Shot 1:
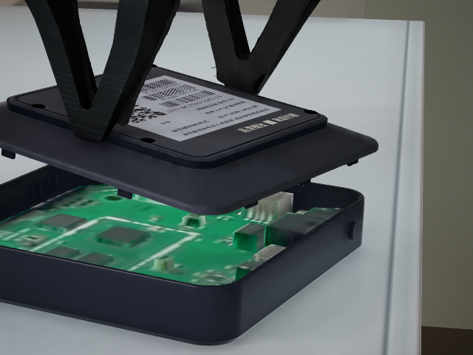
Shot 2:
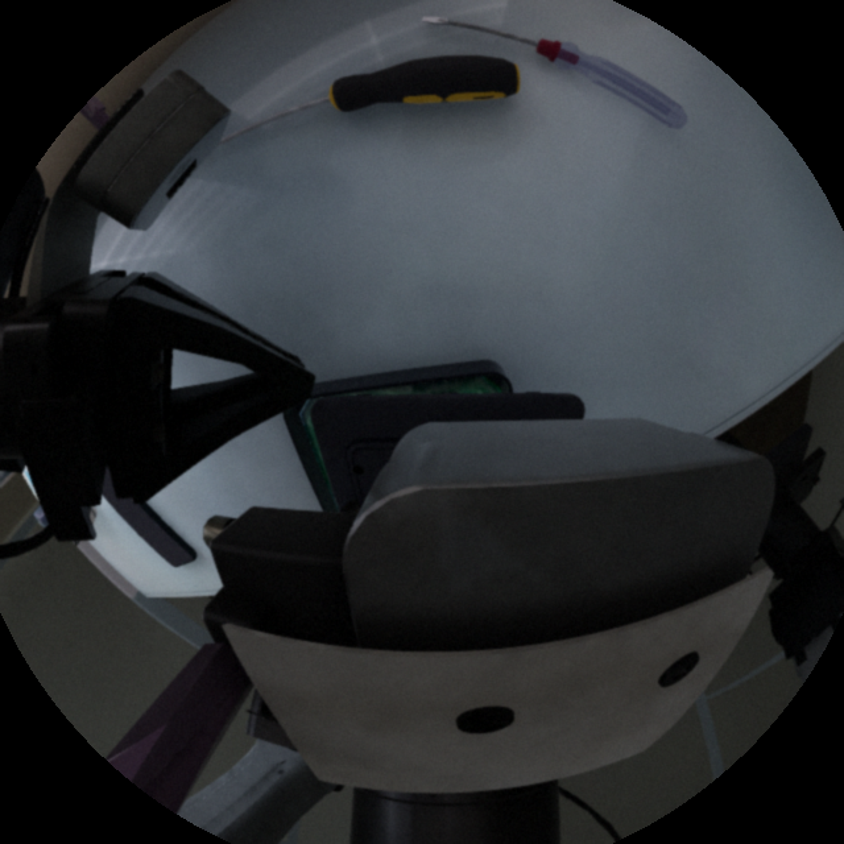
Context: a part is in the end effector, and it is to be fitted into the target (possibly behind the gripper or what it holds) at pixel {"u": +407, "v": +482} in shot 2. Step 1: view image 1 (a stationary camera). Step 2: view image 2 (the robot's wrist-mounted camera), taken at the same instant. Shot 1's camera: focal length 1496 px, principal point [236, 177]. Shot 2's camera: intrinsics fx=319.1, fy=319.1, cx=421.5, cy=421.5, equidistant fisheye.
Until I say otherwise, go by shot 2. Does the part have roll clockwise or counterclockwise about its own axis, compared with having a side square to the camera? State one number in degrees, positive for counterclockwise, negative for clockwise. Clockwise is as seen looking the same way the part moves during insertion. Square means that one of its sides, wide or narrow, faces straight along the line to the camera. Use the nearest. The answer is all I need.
-3
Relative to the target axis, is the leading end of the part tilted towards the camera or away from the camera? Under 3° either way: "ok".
Towards
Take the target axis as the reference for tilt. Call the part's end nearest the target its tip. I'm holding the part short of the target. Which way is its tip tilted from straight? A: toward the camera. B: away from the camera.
A
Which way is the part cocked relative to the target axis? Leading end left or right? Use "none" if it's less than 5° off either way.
none
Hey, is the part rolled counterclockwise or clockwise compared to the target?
Clockwise
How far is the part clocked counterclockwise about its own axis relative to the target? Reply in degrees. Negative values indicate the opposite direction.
-7
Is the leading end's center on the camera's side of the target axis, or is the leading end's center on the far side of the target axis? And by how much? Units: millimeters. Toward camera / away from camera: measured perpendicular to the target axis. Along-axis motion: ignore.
Camera's side, 9.0 mm
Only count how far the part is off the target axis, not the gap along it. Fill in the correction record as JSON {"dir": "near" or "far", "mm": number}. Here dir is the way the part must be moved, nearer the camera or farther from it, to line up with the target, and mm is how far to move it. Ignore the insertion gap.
{"dir": "far", "mm": 9.0}
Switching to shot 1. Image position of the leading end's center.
[167, 143]
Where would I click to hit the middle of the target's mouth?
[148, 208]
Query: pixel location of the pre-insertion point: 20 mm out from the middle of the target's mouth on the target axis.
[149, 147]
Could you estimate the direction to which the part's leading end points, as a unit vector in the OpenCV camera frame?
[-0.12, 0.94, 0.32]
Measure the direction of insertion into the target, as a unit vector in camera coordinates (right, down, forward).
[-0.03, 0.96, 0.28]
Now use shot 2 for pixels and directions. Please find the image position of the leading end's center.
[448, 491]
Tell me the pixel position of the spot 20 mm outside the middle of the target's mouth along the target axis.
[404, 509]
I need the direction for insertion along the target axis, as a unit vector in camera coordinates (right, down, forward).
[0.04, -0.49, 0.87]
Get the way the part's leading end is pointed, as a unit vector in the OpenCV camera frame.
[0.03, -0.58, 0.82]
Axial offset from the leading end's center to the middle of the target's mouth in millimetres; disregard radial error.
15.7 mm
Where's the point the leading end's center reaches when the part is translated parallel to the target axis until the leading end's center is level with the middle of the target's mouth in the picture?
[447, 470]
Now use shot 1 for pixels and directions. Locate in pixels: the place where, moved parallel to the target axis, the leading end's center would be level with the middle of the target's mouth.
[166, 189]
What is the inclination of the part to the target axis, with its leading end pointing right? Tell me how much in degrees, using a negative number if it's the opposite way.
-5
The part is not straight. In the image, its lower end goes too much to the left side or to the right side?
left
